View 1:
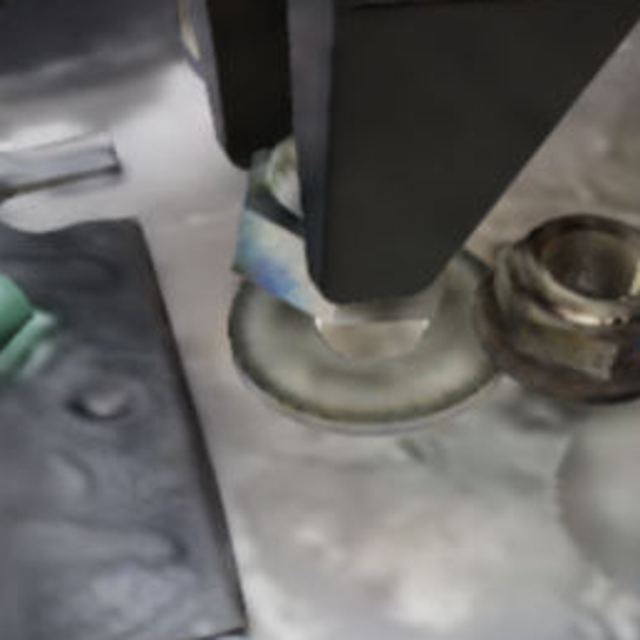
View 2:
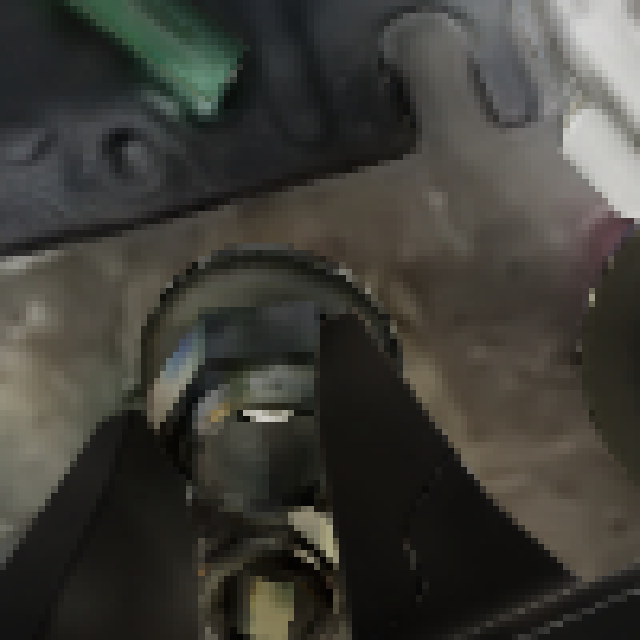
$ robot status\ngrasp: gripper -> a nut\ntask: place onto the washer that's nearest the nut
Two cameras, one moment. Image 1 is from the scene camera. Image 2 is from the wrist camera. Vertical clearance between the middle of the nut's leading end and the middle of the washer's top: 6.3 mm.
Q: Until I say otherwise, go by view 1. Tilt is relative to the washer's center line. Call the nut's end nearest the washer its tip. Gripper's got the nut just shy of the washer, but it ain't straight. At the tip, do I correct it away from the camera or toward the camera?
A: Away

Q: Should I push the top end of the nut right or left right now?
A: Left

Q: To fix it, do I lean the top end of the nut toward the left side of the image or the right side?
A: Left side
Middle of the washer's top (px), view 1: [371, 318]
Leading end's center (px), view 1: [335, 266]
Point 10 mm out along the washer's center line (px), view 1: [370, 239]
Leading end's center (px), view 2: [262, 379]
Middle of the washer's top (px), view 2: [269, 377]
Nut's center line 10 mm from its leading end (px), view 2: [268, 457]
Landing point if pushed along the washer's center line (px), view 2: [271, 347]
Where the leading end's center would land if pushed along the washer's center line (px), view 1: [338, 315]

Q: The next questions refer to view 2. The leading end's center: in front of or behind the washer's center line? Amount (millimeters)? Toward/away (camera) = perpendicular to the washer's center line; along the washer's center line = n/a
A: In front, 3.4 mm

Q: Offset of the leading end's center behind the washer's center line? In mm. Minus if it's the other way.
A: -3.4

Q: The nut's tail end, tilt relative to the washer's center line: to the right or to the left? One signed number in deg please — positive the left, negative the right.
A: -16.1
